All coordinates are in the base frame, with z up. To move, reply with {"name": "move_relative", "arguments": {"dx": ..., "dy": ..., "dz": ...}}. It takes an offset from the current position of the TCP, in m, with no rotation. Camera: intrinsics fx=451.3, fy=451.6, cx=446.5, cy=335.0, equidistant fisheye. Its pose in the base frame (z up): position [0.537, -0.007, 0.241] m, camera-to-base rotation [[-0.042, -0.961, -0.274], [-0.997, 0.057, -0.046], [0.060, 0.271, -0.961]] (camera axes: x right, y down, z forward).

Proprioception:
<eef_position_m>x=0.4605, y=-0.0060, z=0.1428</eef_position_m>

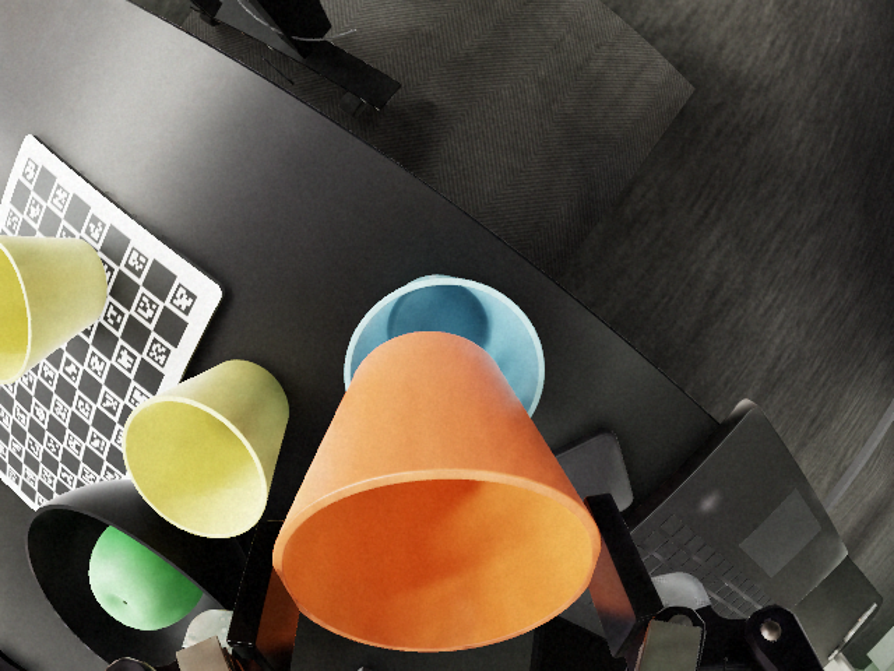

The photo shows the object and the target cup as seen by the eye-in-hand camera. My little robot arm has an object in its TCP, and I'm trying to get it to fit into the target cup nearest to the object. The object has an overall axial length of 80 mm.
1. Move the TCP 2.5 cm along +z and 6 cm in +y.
{"name": "move_relative", "arguments": {"dx": 0.0000, "dy": 0.0600, "dz": 0.0250}}

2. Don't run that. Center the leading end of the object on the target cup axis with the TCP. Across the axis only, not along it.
{"name": "move_relative", "arguments": {"dx": 0.0050, "dy": -0.0072, "dz": 0.0000}}
